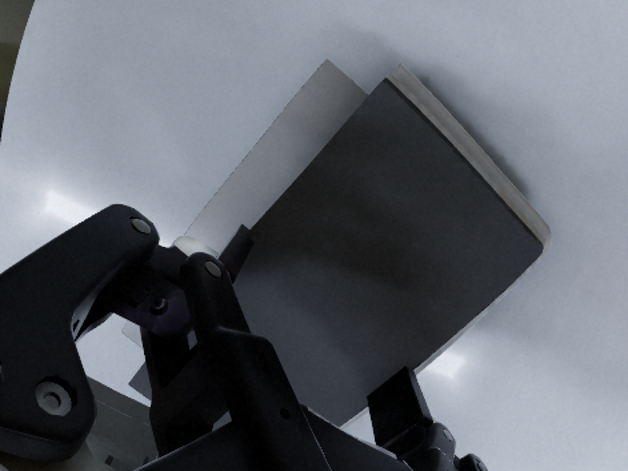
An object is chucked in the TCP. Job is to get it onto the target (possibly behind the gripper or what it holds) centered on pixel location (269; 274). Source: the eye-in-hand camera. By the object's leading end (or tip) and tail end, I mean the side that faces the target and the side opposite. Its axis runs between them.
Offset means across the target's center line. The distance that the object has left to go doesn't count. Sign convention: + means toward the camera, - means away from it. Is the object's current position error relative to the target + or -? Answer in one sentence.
The error is -.
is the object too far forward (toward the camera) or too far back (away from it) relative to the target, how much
too far back, 5 mm
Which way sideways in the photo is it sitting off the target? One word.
right
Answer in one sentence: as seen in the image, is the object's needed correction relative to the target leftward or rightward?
Its needed correction is leftward.
